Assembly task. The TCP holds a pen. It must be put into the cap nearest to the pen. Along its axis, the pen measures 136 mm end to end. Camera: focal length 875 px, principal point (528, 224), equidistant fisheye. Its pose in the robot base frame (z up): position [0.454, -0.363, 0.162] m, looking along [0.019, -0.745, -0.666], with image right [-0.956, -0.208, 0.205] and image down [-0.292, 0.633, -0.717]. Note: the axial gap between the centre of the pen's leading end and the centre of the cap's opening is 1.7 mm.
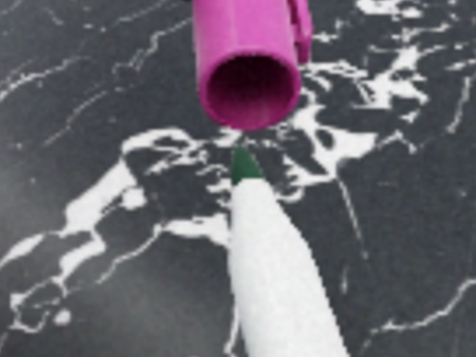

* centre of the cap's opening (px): (250, 91)
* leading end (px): (239, 147)
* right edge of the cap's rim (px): (294, 85)
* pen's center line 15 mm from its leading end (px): (267, 252)
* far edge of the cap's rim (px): (254, 126)
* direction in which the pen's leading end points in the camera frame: [-0.39, -0.72, 0.58]
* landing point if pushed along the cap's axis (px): (237, 137)
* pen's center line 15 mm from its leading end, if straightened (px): (252, 250)

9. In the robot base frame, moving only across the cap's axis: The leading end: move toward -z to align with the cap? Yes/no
no

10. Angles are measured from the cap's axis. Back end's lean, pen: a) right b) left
a

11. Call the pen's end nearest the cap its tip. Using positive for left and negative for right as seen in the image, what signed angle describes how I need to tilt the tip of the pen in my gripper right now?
-5°

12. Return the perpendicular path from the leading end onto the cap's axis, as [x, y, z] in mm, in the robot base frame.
[-1.1, -0.6, 6.1]

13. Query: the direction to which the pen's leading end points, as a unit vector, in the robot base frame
[0.59, -0.80, 0.05]

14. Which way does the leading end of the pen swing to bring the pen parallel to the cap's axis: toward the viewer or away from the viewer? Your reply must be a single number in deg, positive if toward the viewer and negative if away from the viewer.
-3

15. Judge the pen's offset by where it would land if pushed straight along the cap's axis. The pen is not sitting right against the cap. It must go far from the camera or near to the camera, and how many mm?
Near to the camera, by 5.9 mm.
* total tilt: 6 degrees
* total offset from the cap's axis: 6.2 mm
